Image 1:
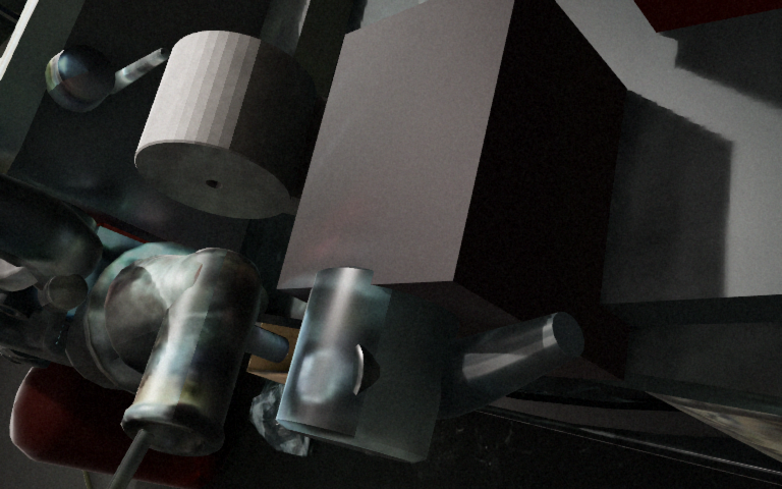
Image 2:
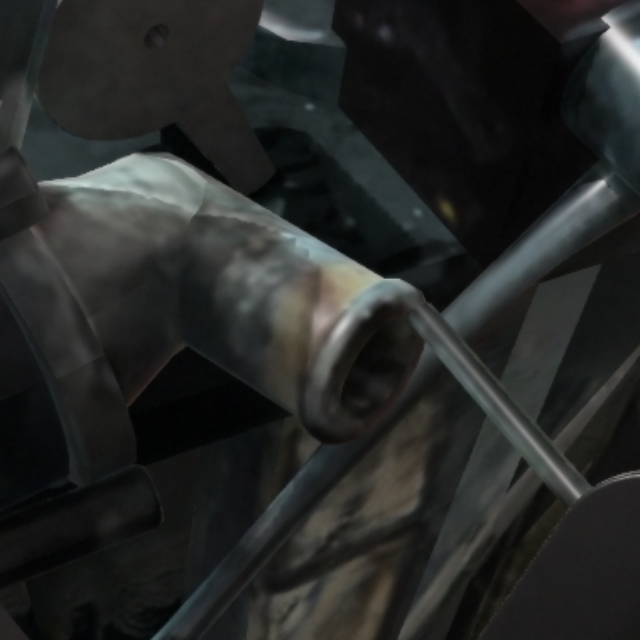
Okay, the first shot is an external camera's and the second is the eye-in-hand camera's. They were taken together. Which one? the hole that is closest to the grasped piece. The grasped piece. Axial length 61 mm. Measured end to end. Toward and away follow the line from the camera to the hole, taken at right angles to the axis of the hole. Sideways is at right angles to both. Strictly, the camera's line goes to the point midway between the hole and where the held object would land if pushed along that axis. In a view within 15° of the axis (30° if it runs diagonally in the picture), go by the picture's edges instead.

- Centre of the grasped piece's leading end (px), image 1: x=148, y=431
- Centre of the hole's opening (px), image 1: x=214, y=184
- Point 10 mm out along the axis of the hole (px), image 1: x=205, y=214
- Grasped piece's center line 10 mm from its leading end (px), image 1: x=127, y=469
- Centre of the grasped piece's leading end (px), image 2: x=419, y=312
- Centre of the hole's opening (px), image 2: x=156, y=36
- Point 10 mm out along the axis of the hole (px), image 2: x=188, y=69
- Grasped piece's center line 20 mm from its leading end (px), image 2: x=493, y=398
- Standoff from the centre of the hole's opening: 0.0717 m
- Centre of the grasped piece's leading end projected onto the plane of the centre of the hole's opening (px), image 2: x=162, y=40
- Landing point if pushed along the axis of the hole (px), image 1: x=220, y=185
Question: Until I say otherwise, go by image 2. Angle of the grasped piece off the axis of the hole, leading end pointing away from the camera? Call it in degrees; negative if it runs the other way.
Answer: 14
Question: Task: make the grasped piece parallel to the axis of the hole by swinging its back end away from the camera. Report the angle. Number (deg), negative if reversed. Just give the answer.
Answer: 14
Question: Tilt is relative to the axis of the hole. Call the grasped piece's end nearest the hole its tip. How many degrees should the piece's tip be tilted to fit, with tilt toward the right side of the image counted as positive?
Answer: -2°
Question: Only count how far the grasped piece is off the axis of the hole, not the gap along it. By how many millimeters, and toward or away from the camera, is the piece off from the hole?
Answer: 1.8 mm away from the camera.
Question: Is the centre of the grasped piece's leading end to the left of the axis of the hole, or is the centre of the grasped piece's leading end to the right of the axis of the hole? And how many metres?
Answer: Right, 0.0001 m
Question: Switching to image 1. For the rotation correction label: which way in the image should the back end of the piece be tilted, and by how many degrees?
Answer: Right, 14°
